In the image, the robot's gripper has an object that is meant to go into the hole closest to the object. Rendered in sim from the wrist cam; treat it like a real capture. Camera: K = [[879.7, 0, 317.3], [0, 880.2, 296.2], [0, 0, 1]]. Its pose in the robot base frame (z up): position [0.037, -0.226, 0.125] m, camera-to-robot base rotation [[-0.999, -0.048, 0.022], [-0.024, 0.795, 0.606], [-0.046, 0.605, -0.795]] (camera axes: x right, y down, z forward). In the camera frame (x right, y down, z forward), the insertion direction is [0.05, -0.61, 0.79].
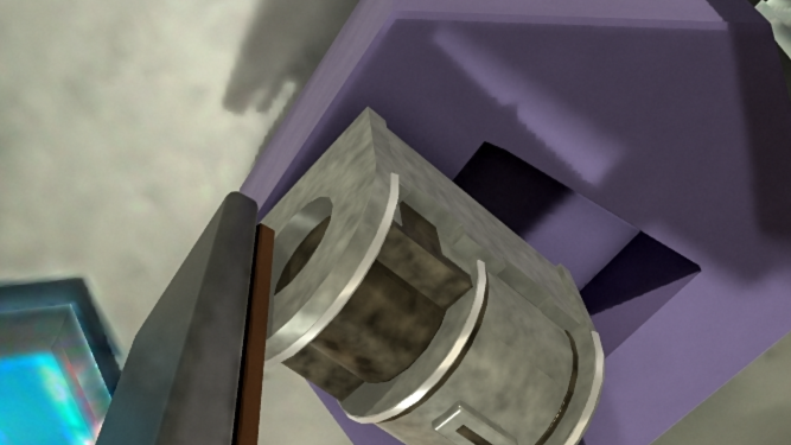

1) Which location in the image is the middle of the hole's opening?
(528, 282)
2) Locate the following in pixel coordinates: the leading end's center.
(399, 264)
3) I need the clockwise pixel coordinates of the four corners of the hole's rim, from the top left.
(487, 137), (704, 268), (560, 399), (359, 294)
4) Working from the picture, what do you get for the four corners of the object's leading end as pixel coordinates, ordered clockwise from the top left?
(368, 105), (569, 270), (423, 392), (226, 257)
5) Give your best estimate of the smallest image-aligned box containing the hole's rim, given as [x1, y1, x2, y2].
[359, 137, 704, 399]
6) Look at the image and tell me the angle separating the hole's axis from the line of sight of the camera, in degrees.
37 degrees
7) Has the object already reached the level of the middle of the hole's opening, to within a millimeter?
No
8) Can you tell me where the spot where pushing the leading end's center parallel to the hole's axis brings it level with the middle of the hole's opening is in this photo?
(398, 243)
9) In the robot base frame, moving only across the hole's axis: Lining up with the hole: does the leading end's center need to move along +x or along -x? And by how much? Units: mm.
-x, 18.9 mm
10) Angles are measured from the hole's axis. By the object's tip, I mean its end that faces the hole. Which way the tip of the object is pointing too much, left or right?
It points too much to the left.
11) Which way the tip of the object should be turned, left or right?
It should be turned to the right.
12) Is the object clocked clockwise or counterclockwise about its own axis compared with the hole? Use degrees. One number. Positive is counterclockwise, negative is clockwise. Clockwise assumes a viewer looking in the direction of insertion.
-9
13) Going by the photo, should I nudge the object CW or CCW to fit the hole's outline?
Nudge it 9° CCW.
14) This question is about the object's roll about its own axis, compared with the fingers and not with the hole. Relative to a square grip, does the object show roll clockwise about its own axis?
Yes
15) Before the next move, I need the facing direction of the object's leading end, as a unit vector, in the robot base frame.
[0.05, 0.05, -1.00]
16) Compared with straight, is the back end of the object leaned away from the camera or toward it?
Toward the camera
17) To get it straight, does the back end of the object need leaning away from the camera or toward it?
Away from the camera
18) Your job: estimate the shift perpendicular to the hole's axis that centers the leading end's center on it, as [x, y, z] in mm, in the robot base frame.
[-18.9, 5.6, 0.0]
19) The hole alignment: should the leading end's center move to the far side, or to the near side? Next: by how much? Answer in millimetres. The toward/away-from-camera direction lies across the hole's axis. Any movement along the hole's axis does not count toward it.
Far side, 10.0 mm
